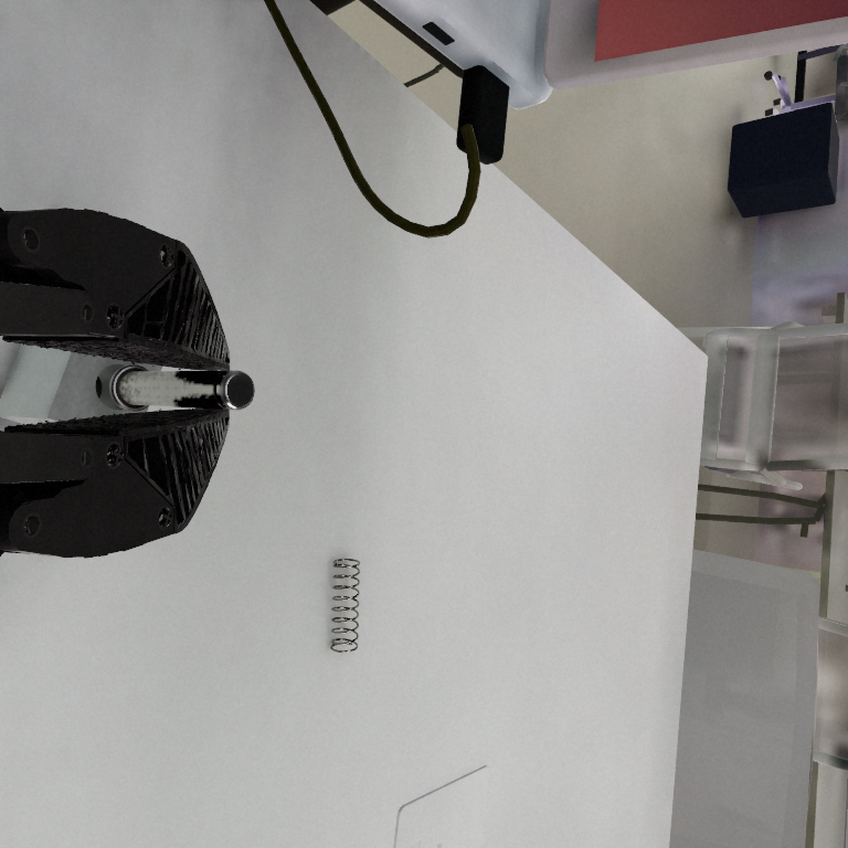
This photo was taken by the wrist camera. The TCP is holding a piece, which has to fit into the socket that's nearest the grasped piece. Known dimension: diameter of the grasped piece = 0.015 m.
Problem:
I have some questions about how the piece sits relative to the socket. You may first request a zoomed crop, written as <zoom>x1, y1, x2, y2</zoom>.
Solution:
<zoom>20, 270, 250, 500</zoom>
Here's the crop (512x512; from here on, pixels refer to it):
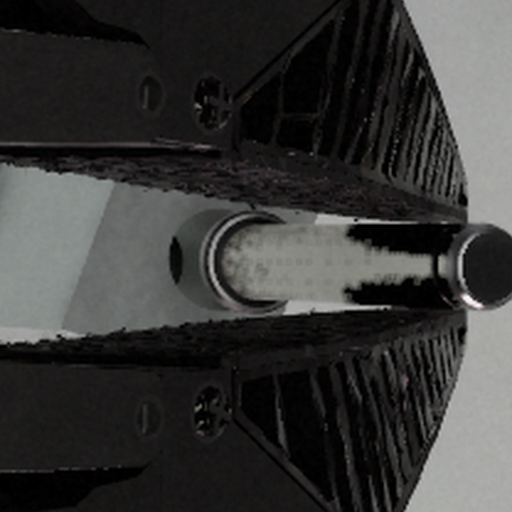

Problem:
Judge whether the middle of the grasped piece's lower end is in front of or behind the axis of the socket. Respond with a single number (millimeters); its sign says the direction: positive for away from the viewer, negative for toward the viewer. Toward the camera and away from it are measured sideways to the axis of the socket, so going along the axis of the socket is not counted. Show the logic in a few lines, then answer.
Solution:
Leading end at [250, 262], socket at [221, 260]
Gap along the axis ≈ 16.3 mm
Pushed straight in, it lands at [197, 262]
Its miss has a component of 24.4 px toward the viewer
Scale that way ≈ 6.55 px/mm
Offset = 24.4 / 6.55 = 3.7 mm
Answer: -3.7

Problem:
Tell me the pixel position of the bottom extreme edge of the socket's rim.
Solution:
[223, 311]

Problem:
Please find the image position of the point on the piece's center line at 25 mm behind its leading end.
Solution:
[344, 264]

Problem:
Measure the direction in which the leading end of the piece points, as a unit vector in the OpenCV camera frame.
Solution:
[-0.79, -0.05, 0.62]

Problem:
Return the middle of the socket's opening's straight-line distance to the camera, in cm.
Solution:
24.3 cm

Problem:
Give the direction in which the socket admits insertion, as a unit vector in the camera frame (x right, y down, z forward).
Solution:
[-0.78, -0.03, 0.62]

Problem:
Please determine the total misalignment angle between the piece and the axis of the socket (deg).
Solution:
1°
